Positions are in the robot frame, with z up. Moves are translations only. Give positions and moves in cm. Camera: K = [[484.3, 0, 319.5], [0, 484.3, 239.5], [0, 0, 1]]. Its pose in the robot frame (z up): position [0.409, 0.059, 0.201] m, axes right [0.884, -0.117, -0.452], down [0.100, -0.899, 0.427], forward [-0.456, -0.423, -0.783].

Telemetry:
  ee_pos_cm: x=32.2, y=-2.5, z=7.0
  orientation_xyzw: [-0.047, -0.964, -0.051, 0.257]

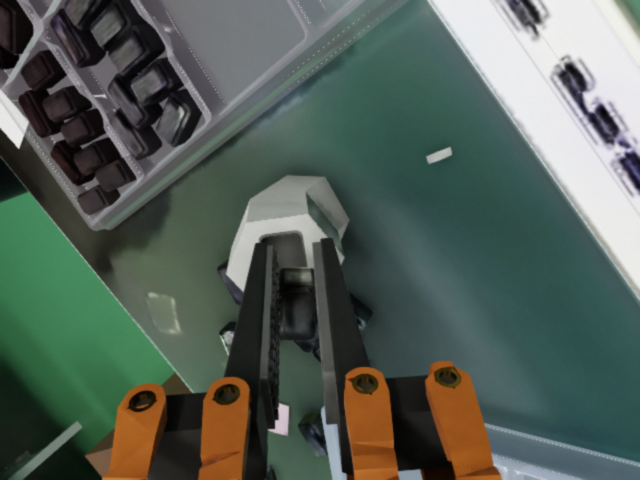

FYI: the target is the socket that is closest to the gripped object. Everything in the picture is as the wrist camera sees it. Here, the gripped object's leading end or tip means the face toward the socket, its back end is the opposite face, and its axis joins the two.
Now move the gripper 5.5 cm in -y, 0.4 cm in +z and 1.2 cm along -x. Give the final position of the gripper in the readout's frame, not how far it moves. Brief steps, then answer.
Now at x=32.2, y=-2.5, z=7.0
Move by x=-1.2, y=-5.5, z=0.4
x: 32.2 - 1.2 = 31.0
y: -2.5 - 5.5 = -8.0
z: 7.0 + 0.4 = 7.4
Final answer: x=31.0, y=-8.0, z=7.4
